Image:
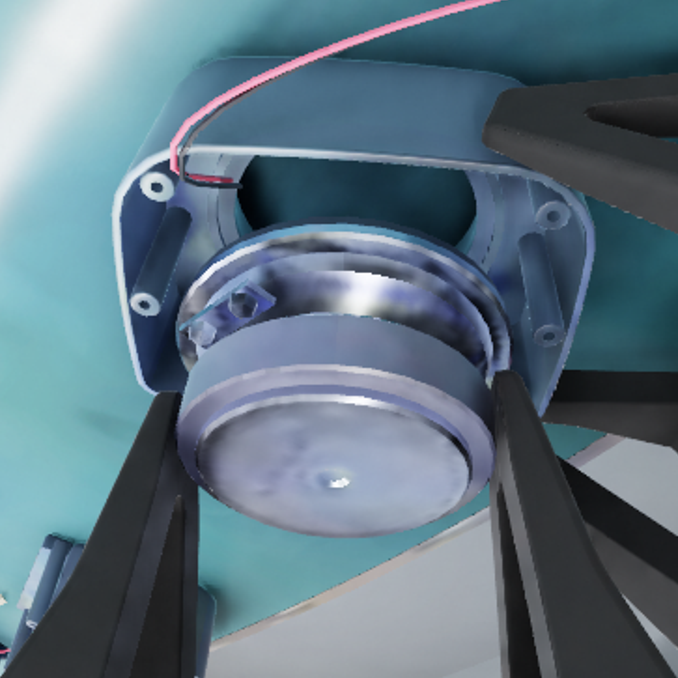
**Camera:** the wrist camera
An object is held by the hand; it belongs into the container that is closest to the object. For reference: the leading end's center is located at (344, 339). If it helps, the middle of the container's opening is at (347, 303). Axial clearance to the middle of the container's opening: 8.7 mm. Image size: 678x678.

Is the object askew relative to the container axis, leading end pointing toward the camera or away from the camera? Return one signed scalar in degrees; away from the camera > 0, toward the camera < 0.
-4.5

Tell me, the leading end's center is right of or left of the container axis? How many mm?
Right, 0.1 mm

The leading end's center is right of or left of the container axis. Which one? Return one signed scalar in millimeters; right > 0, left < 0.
0.1

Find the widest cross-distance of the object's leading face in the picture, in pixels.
326 px

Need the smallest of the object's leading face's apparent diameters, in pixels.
213 px

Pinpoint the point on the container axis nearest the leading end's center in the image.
(344, 339)

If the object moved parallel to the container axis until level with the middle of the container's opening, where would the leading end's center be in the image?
(348, 302)

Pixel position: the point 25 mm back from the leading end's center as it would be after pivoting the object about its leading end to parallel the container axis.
(332, 465)
